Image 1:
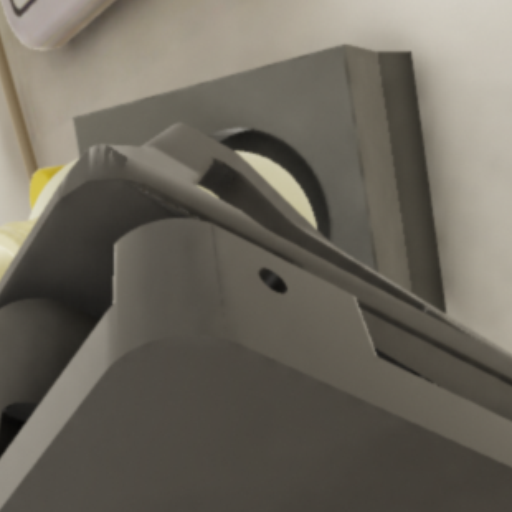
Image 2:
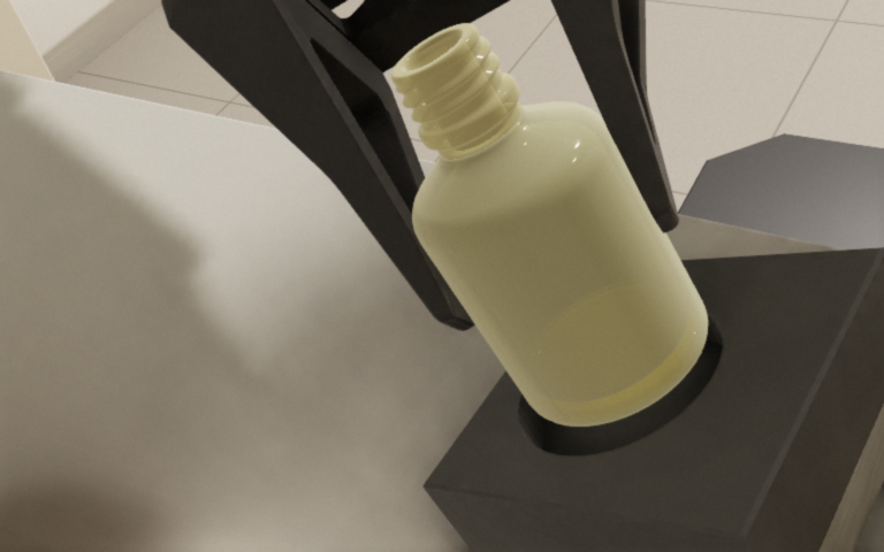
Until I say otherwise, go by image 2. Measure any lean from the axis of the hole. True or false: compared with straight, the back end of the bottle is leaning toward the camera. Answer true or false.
true
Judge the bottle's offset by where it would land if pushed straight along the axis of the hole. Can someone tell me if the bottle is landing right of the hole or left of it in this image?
It's landing right of it.
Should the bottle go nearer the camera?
Yes
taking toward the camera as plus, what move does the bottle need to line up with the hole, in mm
+3 mm
